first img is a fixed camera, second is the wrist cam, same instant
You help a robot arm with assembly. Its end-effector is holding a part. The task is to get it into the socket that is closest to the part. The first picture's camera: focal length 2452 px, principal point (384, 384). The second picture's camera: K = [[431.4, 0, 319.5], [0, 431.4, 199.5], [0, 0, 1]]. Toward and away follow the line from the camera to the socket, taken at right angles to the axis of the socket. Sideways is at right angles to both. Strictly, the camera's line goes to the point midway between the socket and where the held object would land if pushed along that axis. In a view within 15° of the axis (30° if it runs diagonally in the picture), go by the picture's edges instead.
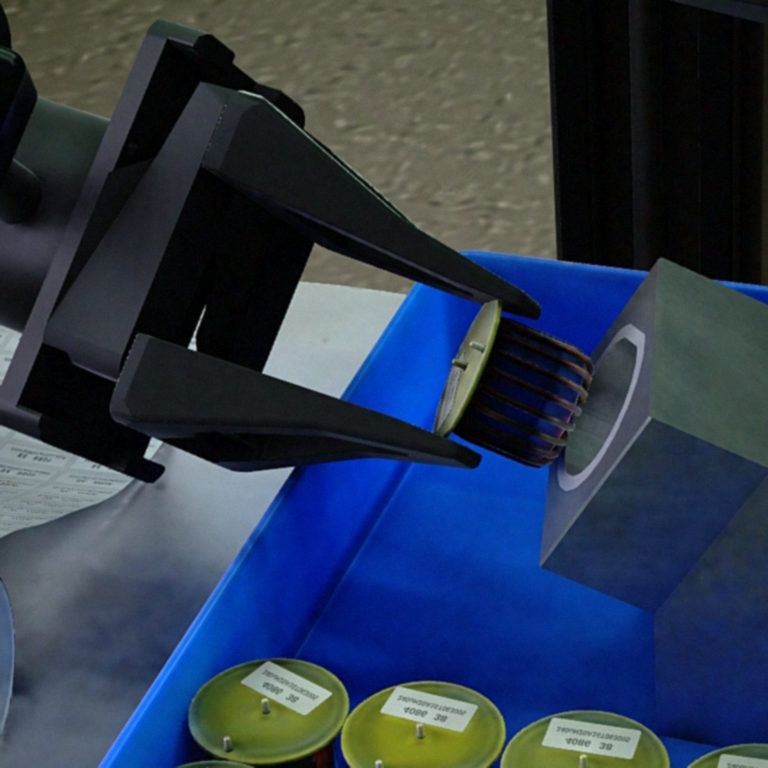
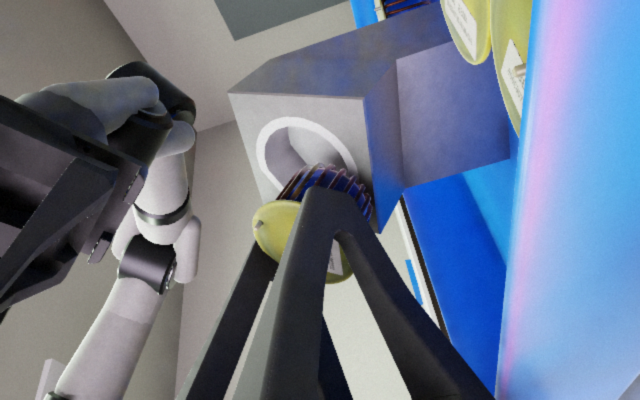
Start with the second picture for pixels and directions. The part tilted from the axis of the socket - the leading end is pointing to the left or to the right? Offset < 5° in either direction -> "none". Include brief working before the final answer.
Leading end at (334, 193)
10 mm back along its center line: (323, 211)
If it were straight, that would be at (321, 210)
The difference has a component of 1.6 px to the right
At about 2.95 px/mm, that's 1.6 / 2.95 = 0.5 mm
Its back end leans asin(0.5 / 10) = 3° that way, so its leading end points to the left
So: none
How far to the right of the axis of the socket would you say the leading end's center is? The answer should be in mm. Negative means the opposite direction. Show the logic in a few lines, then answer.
Leading end at (334, 193), socket at (305, 169)
Gap along the axis ≈ 2.1 mm
Pushed straight in, it lands at (336, 189)
Its miss has a component of 37.3 px to the right
Scale that way ≈ 2.79 px/mm
Offset = 37.3 / 2.79 = 13.4 mm
So: 13.4
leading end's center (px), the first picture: (570, 411)
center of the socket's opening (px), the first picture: (600, 404)
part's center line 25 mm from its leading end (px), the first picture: (471, 370)
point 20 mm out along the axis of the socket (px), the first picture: (520, 369)
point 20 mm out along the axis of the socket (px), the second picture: (277, 202)
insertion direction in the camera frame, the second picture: [0.44, -0.60, 0.66]
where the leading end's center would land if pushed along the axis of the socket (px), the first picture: (579, 414)
